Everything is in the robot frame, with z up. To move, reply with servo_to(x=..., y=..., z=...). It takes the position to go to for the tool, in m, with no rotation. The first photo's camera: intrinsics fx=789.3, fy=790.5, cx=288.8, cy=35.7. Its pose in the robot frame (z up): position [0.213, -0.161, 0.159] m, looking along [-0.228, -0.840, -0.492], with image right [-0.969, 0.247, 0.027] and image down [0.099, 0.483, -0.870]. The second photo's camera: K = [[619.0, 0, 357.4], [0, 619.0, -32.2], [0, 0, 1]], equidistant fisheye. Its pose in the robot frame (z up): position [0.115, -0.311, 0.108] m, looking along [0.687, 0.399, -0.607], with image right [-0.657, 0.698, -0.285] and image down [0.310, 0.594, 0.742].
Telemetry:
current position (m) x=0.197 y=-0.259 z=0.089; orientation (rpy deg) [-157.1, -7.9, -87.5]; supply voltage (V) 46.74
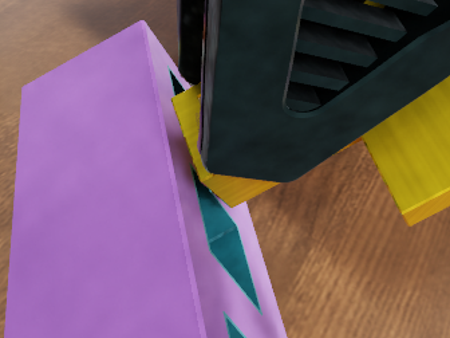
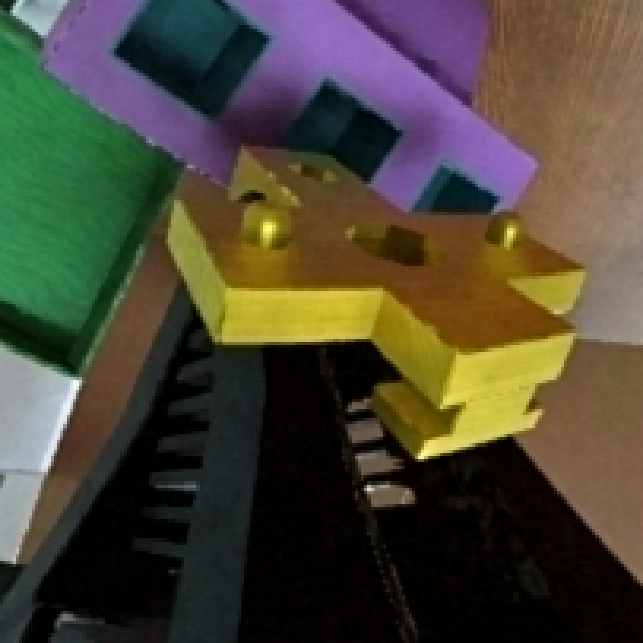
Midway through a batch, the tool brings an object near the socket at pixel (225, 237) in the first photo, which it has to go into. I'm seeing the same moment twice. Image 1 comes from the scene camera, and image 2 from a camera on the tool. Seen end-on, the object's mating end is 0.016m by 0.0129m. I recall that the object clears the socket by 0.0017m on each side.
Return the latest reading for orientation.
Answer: [-157.1, -7.9, -87.5]

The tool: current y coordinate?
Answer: -0.259

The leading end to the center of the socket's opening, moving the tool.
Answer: servo_to(x=0.195, y=-0.252, z=0.078)
